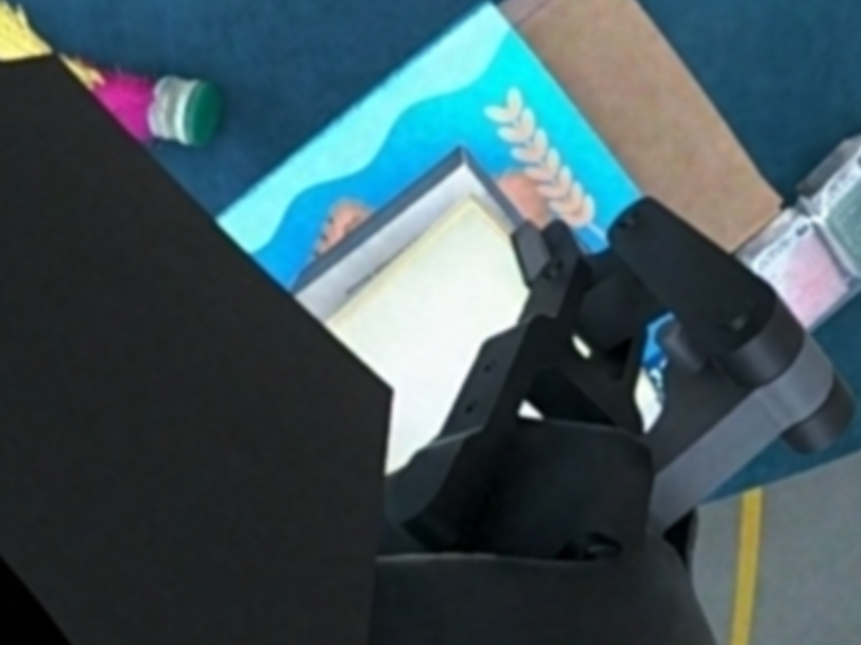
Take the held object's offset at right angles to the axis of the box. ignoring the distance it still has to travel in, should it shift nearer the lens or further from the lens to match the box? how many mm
further from the lens, 6.3 mm
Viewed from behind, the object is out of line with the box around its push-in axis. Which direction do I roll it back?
Clockwise
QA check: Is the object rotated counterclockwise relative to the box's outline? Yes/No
Yes
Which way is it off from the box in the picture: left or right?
Left
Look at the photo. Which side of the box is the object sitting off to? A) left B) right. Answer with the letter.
A
